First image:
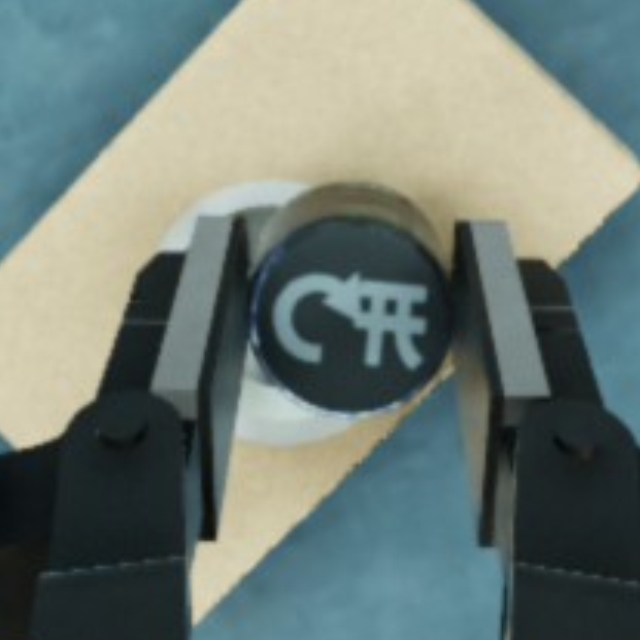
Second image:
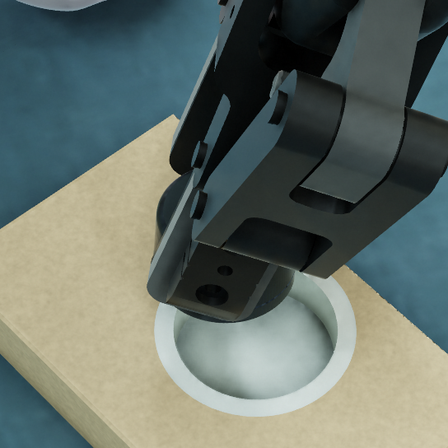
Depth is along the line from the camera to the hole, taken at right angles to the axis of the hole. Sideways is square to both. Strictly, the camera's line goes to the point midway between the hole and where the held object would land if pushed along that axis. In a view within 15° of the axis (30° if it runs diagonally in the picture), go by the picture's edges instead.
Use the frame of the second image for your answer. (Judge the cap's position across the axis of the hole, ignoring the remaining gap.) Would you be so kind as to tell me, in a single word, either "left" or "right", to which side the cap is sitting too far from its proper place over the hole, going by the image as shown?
left

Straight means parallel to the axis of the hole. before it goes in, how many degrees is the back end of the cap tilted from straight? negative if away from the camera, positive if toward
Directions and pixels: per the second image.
-6°

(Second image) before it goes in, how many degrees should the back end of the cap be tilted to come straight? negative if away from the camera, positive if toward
+6°

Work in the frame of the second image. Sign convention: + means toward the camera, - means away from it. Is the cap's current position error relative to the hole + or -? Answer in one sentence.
The error is -.

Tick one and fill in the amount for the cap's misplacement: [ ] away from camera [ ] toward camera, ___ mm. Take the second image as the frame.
Away from camera, 13.1 mm
